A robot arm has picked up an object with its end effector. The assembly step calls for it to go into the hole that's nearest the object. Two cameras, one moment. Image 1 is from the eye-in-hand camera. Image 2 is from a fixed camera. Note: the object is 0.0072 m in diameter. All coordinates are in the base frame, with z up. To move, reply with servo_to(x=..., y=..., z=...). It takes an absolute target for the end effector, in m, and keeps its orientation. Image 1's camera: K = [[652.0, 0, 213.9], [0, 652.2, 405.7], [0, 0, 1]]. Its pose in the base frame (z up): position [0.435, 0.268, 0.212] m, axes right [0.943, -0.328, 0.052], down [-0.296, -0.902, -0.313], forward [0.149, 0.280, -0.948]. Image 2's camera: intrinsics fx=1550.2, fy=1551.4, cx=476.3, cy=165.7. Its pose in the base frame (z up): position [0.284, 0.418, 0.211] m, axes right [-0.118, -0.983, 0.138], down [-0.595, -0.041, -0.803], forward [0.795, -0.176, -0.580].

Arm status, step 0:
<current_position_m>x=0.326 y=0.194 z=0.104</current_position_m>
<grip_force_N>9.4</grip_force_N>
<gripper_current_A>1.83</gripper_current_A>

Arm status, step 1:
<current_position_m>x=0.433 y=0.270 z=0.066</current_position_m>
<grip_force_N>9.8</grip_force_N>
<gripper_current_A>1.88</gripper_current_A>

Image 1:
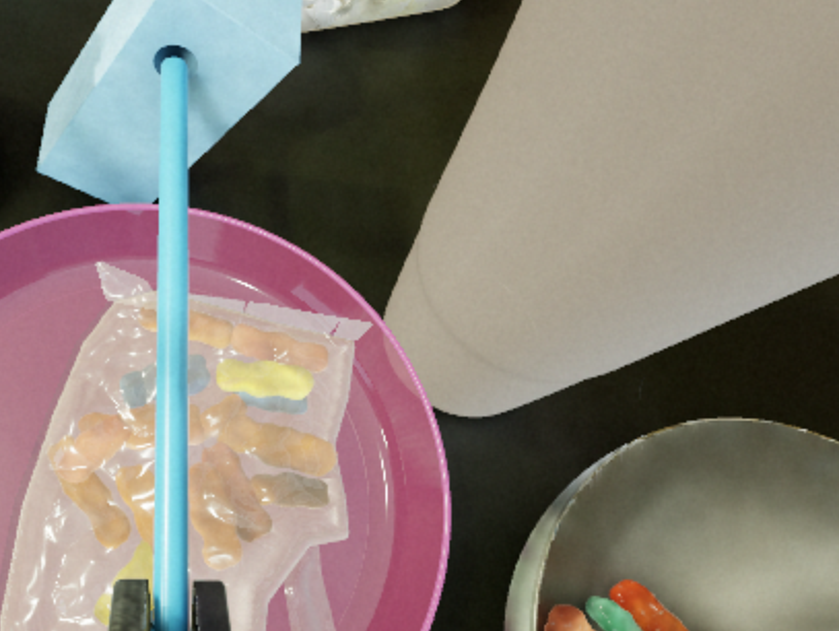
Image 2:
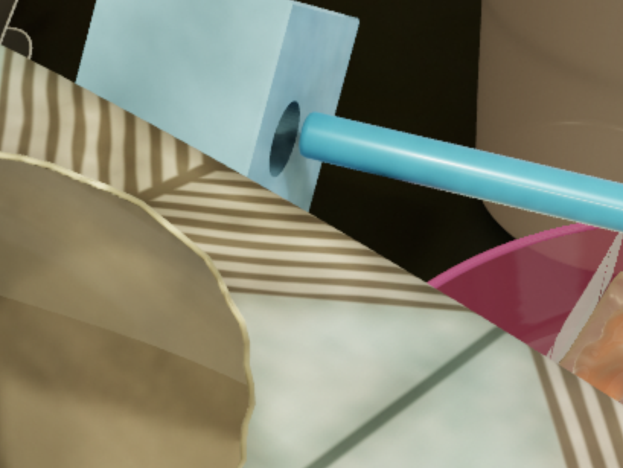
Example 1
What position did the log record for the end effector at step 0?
x=0.326 y=0.194 z=0.104
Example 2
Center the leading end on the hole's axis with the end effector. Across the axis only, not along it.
servo_to(x=0.433, y=0.270, z=0.064)
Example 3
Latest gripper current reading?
1.88 A
